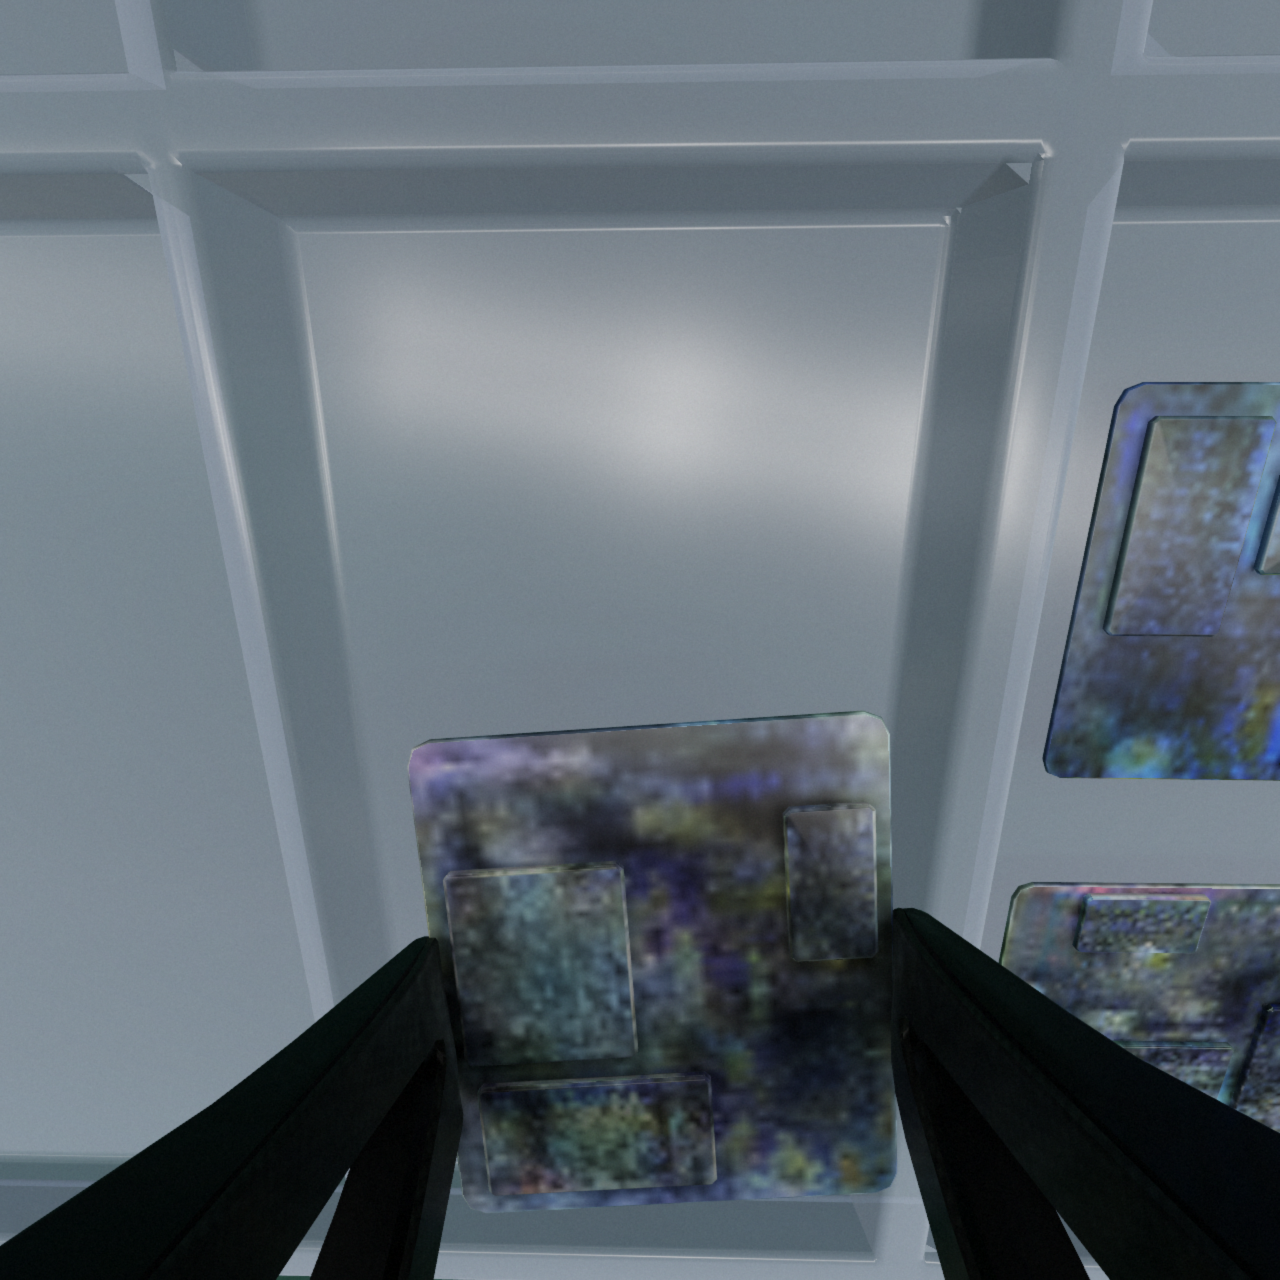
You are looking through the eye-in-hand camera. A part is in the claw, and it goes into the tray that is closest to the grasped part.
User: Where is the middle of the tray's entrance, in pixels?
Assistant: (619, 855)
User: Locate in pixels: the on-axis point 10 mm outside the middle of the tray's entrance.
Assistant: (615, 901)
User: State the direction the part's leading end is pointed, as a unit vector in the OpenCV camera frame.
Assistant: [0.01, -0.16, 0.99]
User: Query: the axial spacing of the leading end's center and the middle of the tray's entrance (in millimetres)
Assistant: 14.5 mm
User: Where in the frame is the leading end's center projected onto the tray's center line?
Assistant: (613, 925)
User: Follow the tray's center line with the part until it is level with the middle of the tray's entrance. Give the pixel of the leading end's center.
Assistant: (662, 899)
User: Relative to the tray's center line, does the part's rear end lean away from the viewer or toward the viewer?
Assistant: Toward
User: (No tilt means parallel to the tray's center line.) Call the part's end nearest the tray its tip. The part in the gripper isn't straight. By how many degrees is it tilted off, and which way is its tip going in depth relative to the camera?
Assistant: 10°, tip away from the camera
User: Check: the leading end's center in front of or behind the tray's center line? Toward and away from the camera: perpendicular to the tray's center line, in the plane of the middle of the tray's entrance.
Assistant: Behind
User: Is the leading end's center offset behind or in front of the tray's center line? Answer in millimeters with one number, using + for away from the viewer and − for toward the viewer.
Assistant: 7.3
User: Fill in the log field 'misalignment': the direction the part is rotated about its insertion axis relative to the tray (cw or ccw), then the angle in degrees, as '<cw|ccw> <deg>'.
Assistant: ccw 4
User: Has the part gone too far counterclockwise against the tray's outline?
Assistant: Yes
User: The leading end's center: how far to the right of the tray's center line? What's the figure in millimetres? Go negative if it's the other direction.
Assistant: 6.4
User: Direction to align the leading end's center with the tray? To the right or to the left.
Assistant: Left
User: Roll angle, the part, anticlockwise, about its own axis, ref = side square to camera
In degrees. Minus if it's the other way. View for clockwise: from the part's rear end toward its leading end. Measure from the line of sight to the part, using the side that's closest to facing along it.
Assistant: 2
